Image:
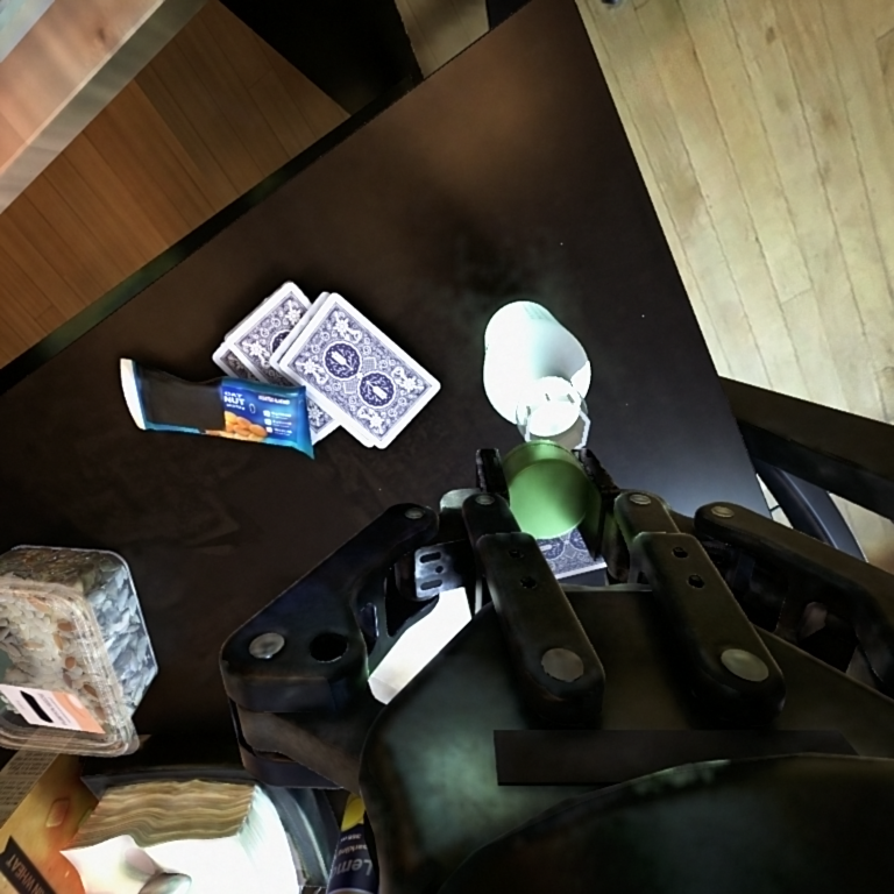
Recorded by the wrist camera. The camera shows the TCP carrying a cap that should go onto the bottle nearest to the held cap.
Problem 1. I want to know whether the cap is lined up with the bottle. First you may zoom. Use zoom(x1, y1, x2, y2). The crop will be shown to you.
zoom(430, 360, 650, 580)
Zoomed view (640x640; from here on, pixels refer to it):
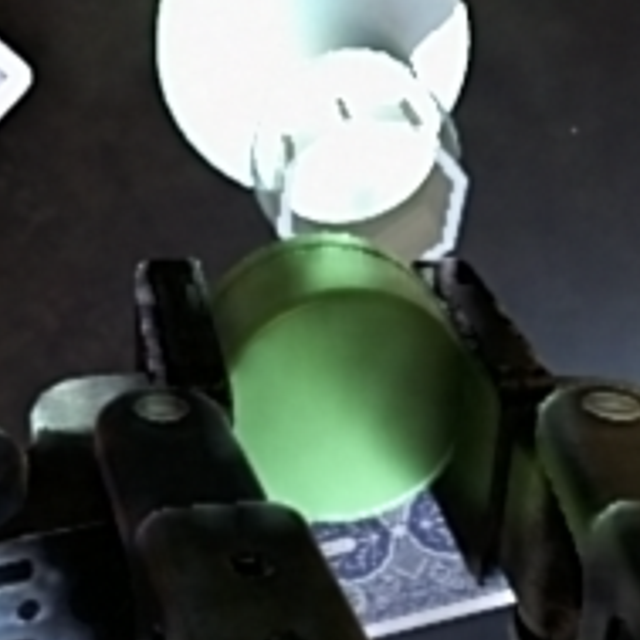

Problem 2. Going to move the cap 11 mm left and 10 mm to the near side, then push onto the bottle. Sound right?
Not yet. That move goes the wrong way. Swing the cap's back end 4 degrees left, pivoting on its leading end. Move the cap 11 mm right and 10 mm to the near side. Then guide it straight on.

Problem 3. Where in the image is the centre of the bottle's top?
[370, 205]

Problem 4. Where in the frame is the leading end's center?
[314, 345]

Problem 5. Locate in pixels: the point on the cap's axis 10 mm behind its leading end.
[330, 386]

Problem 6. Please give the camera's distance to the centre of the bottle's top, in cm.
16.8 cm

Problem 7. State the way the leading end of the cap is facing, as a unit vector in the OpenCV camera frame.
[0.00, -0.37, 0.93]

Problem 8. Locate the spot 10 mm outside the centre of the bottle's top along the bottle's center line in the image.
[383, 239]

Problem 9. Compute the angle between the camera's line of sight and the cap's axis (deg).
27

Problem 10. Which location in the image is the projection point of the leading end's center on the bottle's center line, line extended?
[386, 245]

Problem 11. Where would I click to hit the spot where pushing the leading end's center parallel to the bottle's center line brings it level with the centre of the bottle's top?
[303, 300]
